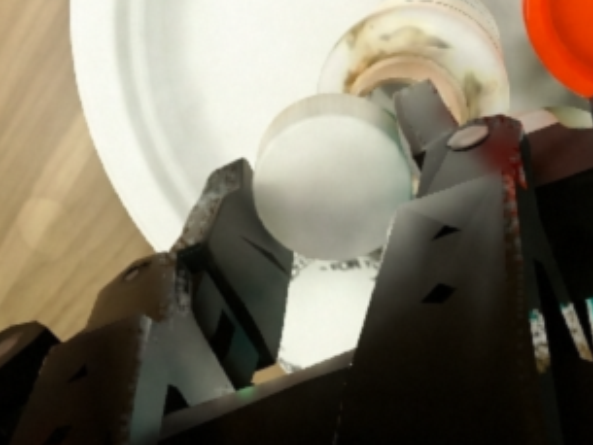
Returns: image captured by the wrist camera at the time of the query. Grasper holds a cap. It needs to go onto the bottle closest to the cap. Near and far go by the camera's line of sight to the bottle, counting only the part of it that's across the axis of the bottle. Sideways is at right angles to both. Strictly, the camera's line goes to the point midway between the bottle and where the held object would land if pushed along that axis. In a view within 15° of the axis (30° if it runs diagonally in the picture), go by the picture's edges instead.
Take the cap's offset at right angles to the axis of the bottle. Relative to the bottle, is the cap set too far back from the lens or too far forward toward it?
Too far back from the lens, 5.8 mm.
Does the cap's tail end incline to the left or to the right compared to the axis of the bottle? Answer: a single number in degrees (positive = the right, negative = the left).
10
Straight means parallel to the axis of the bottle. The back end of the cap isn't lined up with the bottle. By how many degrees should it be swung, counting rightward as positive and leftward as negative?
-10°
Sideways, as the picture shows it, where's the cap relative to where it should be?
Too far left
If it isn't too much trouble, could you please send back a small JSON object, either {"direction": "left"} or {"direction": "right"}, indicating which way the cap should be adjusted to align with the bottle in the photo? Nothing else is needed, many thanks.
{"direction": "right"}
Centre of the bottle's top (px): (399, 131)
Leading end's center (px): (333, 166)
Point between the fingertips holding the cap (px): (338, 171)
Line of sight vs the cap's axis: 22°
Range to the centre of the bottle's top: 14.9 cm
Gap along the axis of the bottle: 17.5 mm
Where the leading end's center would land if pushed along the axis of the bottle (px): (350, 137)
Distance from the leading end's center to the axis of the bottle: 9.8 mm
